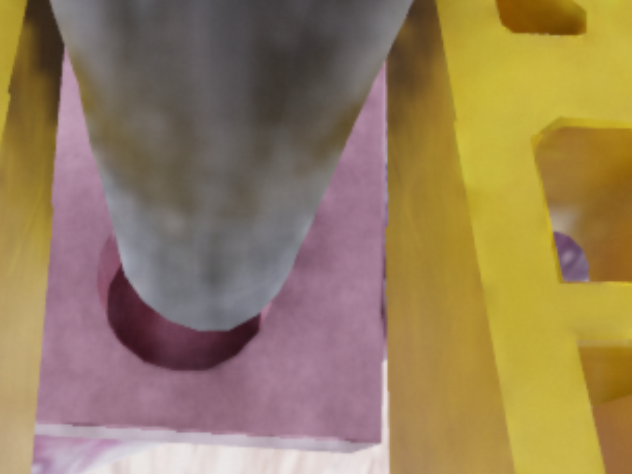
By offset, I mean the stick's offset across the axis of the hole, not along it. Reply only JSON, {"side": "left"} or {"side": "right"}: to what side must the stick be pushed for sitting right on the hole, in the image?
{"side": "left"}

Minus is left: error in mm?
2.6 mm

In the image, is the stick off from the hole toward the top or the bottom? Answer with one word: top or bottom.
top

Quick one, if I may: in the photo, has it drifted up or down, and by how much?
Up, 2.7 mm
